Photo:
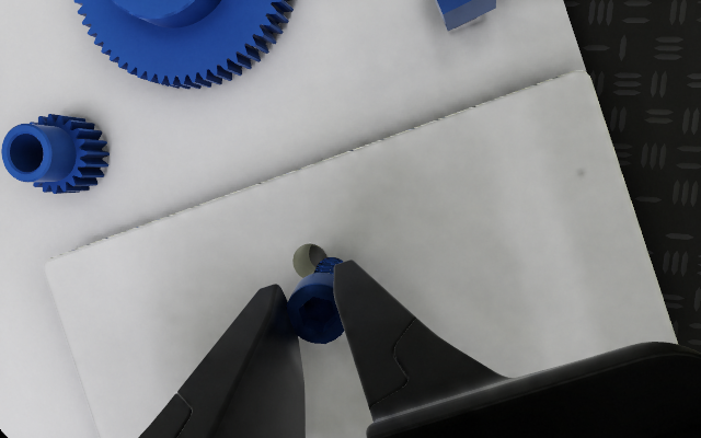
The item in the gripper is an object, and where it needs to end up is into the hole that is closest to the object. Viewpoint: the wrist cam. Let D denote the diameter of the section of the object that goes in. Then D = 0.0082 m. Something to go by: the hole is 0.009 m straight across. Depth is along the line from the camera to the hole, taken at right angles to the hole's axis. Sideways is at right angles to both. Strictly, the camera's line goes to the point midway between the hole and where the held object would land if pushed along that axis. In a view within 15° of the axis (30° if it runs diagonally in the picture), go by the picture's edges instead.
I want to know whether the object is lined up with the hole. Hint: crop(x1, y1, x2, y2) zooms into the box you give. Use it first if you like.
crop(250, 200, 420, 370)
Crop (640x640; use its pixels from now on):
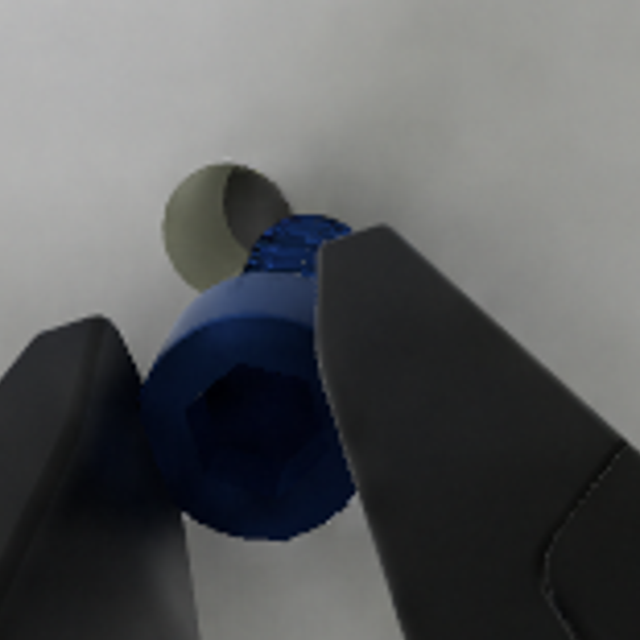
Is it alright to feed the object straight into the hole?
No. Tilt the object's tail end 11 deg toward the top of the picture and 3 deg to the far side, pivoting on its leading end. Move the object 5.1 mm toward the top of the picture and 4.2 mm to the far side. Then push it straight in.
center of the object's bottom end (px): x=311, y=273
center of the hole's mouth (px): x=228, y=232
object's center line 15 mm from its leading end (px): x=284, y=349
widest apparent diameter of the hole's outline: 136 px
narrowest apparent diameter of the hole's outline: 127 px
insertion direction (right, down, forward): [0.22, -0.08, 0.97]
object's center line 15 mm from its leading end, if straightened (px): x=246, y=315
